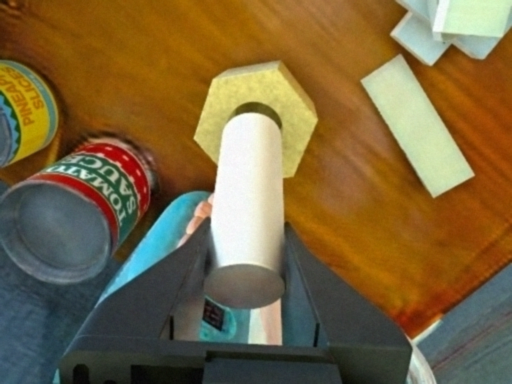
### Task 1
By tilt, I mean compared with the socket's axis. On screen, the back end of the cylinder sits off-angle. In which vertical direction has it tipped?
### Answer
Down
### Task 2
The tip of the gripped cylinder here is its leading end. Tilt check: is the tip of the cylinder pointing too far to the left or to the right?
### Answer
left
